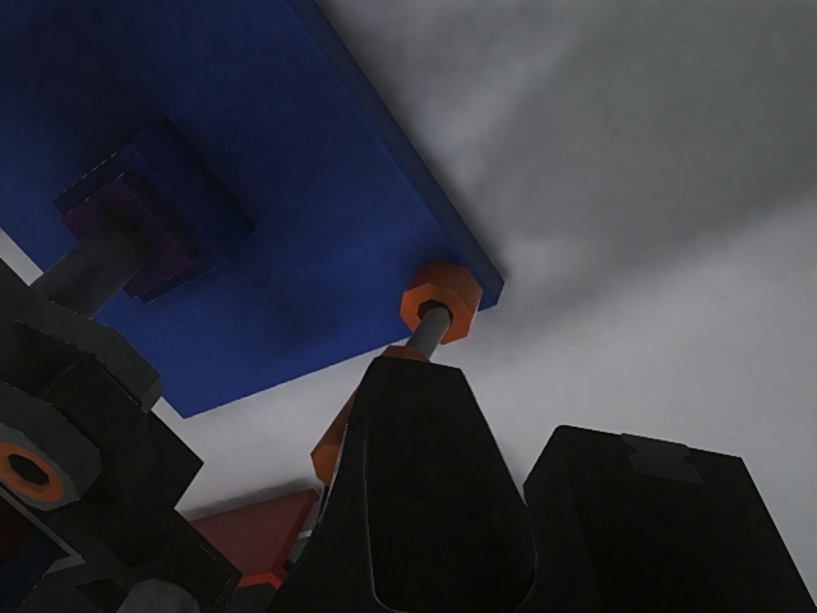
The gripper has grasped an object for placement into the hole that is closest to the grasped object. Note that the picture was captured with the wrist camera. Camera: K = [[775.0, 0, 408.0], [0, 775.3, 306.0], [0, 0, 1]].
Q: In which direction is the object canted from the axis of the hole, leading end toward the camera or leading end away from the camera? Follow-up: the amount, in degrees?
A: 6.0 deg away
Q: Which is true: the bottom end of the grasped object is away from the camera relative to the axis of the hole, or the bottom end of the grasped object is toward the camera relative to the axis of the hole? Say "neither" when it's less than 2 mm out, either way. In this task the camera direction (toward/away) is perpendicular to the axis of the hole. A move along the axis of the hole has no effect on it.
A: toward
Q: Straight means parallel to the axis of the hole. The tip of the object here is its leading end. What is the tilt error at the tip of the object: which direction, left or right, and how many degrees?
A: Right, 4.6°
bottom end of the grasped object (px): [442, 312]
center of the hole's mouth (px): [435, 315]
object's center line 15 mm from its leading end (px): [424, 341]
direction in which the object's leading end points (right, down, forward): [0.34, -0.48, 0.81]
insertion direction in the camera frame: [0.30, -0.59, 0.75]
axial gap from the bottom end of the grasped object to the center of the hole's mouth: 2.8 mm
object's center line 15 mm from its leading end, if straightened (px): [426, 347]
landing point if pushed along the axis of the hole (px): [445, 306]
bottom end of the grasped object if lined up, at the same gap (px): [432, 321]
